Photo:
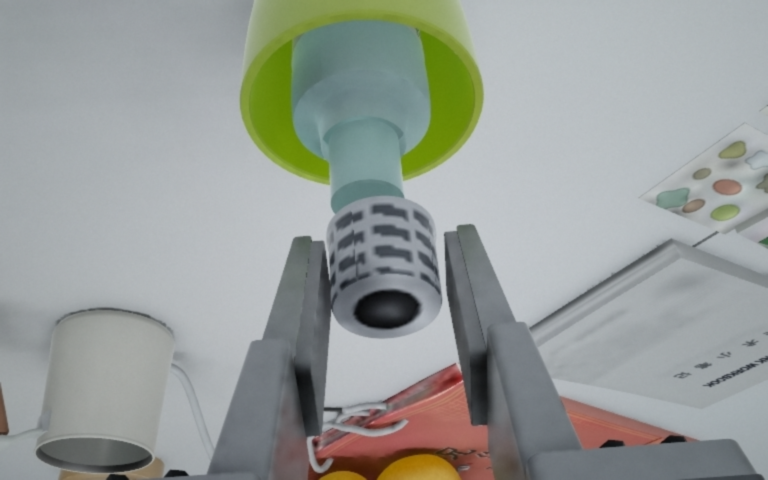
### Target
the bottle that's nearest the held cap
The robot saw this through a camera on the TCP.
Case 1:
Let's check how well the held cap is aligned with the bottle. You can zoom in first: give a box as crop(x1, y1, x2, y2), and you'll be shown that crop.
crop(240, 100, 540, 400)
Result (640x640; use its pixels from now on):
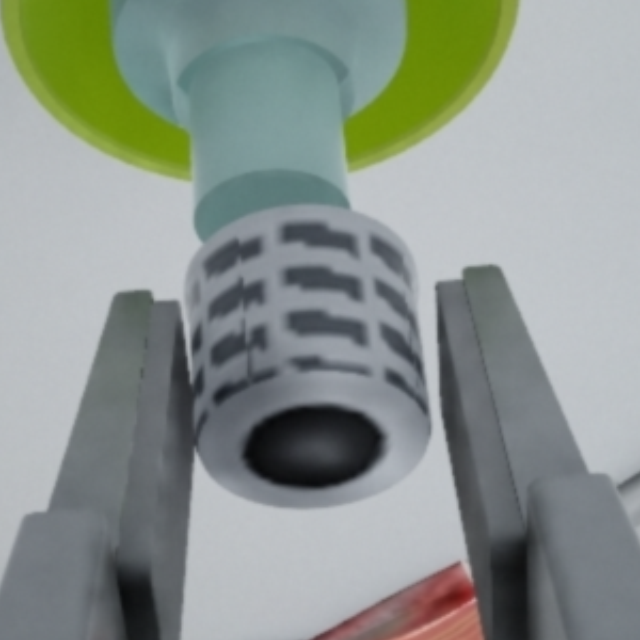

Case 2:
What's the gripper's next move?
Swing the held cap's back end 7° farther from the camera, pivoting on its leading end. Shift the held cap 3 mm left and 6 mm farther from the camera. Then push it straight on.

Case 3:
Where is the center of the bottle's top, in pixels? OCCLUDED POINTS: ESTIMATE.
(272, 219)

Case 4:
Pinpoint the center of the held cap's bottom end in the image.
(301, 287)

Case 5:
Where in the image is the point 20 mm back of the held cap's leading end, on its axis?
(312, 424)

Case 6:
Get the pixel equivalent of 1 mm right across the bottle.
7.9

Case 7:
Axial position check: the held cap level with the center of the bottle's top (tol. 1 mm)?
no

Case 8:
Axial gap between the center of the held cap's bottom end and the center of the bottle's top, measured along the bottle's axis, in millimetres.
15 mm

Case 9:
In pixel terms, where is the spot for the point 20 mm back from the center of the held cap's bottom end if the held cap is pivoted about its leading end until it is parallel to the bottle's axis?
(311, 436)

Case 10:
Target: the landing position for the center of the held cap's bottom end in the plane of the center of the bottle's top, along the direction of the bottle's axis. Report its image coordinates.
(293, 187)
